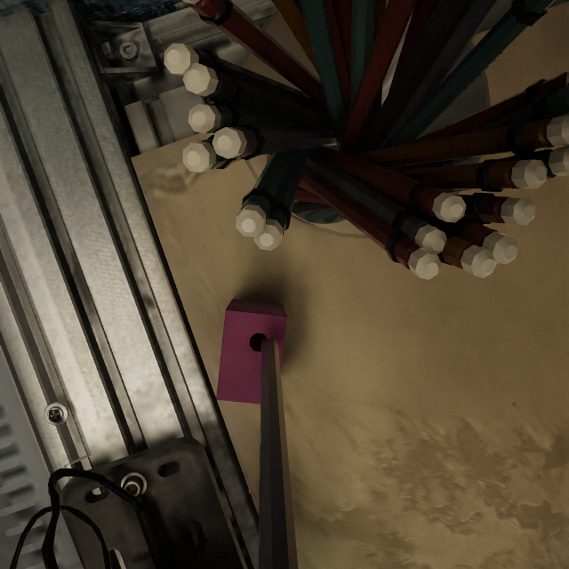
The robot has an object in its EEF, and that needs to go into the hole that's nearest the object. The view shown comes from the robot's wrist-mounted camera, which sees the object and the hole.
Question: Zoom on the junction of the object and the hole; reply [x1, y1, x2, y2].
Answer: [220, 310, 320, 410]
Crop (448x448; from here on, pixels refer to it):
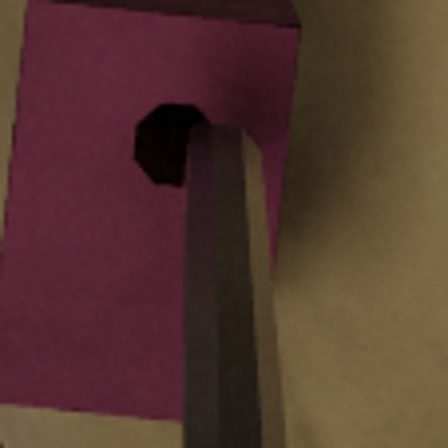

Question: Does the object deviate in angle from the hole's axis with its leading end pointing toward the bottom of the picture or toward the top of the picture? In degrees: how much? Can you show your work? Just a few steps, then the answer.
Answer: Leading end at (222, 159)
50 mm back along its center line: (229, 342)
If it were straight, that would be at (230, 263)
The difference has a component of 79.7 px toward the bottom of the picture
At about 13.62 px/mm, that's 79.7 / 13.62 = 5.9 mm
Its back end leans asin(5.9 / 50) = 7° that way, so its leading end points toward the top of the picture
So: 7° up
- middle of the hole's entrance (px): (175, 145)
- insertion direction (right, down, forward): [-0.04, -0.05, 1.00]
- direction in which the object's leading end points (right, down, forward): [-0.03, -0.17, 0.98]

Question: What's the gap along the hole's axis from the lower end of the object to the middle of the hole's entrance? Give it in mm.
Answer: Hard to tell when looking along the axis: about 2 to 29 mm. A side view would help.
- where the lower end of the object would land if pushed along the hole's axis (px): (221, 146)
